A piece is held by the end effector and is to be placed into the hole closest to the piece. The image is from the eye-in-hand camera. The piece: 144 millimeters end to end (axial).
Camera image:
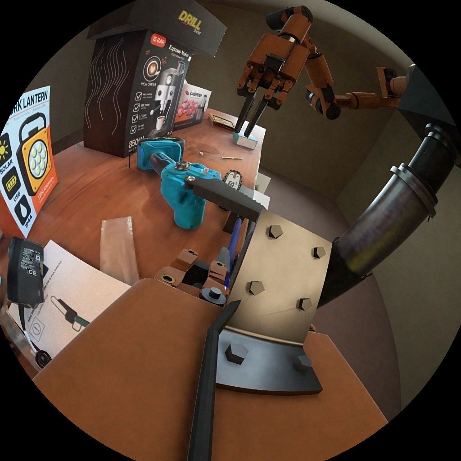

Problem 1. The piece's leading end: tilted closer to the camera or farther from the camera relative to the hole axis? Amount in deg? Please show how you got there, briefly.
If it were straight, the piece would be seen about 38° from end-on
It's seen about 26° from end-on
Its back end leans 38 - 26 = 12° closer to the camera, so its leading end points farther from the camera
Final answer: 12° farther
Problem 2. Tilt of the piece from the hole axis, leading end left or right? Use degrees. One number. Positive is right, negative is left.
-1
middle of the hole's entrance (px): (239, 215)
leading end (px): (239, 218)
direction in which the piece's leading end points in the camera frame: [0.13, -0.50, 0.86]
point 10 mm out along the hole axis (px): (238, 218)
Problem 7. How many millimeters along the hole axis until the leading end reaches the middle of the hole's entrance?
Unclear from this far: roughly 0 to 21 mm. A closer look would settle it.
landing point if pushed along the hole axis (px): (240, 215)
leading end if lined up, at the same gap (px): (238, 217)
